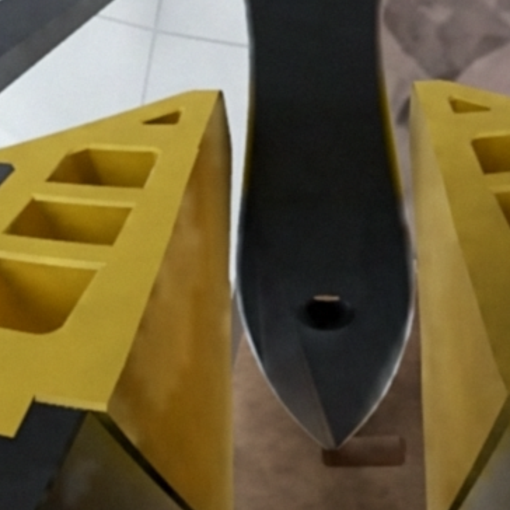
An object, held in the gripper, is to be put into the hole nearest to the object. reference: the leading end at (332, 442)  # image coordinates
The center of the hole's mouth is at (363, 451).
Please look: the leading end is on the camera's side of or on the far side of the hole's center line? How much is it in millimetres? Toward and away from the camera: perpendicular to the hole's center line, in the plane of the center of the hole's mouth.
camera's side, 0.7 mm
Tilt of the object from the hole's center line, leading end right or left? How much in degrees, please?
0°
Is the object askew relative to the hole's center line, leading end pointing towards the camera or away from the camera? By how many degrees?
away, 7°
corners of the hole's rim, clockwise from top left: (322, 436), (406, 435), (407, 465), (319, 466)
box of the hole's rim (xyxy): [319, 435, 407, 466]
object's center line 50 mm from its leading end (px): (326, 306)
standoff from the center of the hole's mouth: 5.1 mm
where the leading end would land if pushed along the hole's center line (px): (332, 454)
